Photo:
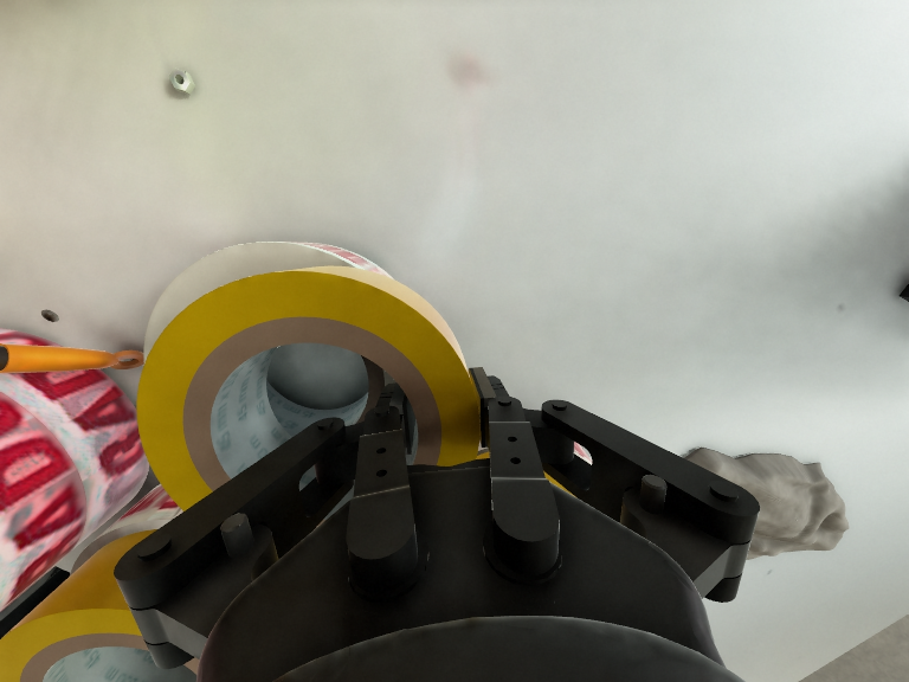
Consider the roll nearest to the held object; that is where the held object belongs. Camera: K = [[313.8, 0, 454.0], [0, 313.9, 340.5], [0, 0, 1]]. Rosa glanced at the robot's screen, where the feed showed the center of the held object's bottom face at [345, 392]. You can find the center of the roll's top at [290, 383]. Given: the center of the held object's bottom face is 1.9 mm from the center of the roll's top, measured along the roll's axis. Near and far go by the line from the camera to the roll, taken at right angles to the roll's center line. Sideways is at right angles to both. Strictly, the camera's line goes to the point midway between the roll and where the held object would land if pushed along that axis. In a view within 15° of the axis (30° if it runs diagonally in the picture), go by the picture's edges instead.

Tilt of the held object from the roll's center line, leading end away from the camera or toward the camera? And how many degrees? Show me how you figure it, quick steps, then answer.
Leading end at [345, 392]
20 mm back along its center line: [334, 411]
If it were straight, that would be at [333, 411]
The difference has a component of 1.0 px toward the camera
At about 1.98 px/mm, that's 1.0 / 1.98 = 0.5 mm
Its back end leans asin(0.5 / 20) = 1° that way, so its leading end points away from the camera
Answer: Away, 1 degree

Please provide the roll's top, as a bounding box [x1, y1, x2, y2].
[142, 241, 426, 492]

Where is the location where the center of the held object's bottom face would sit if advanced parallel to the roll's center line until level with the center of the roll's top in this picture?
[346, 390]
